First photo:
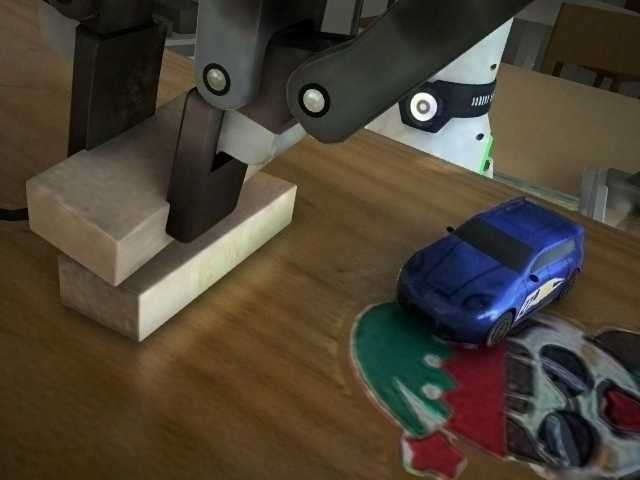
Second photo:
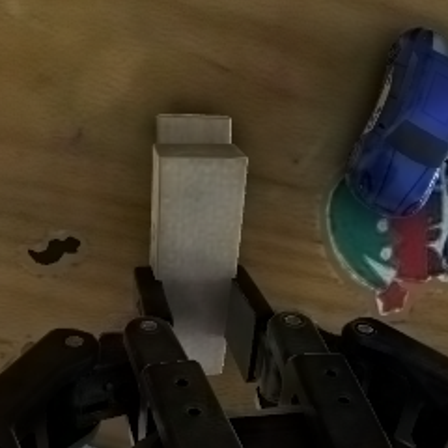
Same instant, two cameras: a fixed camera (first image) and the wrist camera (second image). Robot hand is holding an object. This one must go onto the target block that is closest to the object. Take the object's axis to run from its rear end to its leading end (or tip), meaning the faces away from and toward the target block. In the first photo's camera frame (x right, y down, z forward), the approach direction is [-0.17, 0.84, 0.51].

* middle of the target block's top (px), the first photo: [196, 214]
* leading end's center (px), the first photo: [182, 179]
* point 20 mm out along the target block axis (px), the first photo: [201, 148]
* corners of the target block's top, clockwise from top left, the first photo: [54, 255], [233, 159], [299, 184], [140, 296]
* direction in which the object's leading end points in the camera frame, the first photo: [-0.26, 0.68, 0.69]
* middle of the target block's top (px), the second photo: [191, 227]
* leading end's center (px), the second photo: [187, 257]
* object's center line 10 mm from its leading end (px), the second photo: [193, 272]
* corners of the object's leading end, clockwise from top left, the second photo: [152, 142], [234, 143], [213, 349], [145, 352]
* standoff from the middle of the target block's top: 0.0129 m
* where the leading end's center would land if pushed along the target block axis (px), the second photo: [188, 245]
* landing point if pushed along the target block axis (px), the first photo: [179, 221]
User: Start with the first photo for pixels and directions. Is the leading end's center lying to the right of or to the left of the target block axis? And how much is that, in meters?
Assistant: 0.0043 m left
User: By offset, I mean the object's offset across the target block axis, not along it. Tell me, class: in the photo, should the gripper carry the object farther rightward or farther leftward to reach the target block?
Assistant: It should carry it farther rightward.
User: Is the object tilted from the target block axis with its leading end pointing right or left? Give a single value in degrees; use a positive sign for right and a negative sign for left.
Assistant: -4
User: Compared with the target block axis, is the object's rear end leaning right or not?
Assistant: yes
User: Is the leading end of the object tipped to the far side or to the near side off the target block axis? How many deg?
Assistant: 15° to the far side
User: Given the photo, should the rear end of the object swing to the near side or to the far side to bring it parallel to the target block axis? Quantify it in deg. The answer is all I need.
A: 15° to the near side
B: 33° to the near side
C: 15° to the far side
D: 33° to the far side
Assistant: C
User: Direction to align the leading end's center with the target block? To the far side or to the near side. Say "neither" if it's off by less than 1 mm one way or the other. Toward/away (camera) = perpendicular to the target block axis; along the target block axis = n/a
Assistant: far side
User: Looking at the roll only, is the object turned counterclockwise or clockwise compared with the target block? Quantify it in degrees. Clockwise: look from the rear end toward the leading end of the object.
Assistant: 0°
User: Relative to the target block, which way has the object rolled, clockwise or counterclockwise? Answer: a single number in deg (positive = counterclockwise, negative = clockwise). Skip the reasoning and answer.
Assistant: 0
